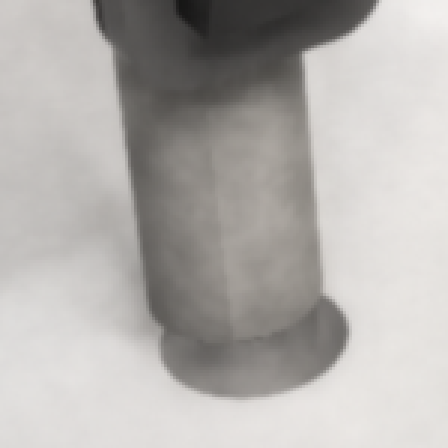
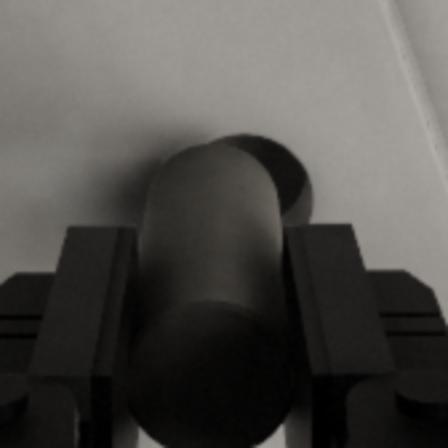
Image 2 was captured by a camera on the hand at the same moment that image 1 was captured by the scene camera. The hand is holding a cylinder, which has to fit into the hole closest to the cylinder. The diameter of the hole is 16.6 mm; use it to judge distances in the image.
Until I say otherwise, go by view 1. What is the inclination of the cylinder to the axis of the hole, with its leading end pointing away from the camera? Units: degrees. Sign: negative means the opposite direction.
0.8
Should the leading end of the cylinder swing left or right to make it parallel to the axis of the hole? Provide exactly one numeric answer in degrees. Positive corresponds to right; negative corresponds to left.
-0.5
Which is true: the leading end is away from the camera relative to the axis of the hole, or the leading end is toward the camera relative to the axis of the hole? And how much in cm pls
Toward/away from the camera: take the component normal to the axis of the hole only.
Away, 0.4 cm
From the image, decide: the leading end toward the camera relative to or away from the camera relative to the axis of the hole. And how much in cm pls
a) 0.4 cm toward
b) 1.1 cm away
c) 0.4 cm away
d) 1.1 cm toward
c
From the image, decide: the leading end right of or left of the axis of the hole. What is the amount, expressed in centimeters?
Left, 0.1 cm
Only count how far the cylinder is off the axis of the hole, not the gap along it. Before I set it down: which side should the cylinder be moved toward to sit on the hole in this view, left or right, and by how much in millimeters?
Right, 1 millimeter
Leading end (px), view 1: [236, 292]
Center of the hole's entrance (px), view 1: [254, 335]
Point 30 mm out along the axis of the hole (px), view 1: [224, 36]
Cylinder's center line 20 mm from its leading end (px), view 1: [214, 100]
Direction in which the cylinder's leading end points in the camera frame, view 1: [0.06, 0.92, 0.39]
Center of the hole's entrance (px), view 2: [243, 200]
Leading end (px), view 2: [212, 205]
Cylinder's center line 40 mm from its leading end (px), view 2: [210, 341]
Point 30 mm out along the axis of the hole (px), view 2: [244, 291]
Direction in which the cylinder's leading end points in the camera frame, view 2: [0.03, -0.29, 0.96]
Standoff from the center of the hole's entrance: 0.2 cm
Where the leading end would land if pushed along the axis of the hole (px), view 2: [212, 198]
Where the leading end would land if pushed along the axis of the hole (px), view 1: [238, 314]
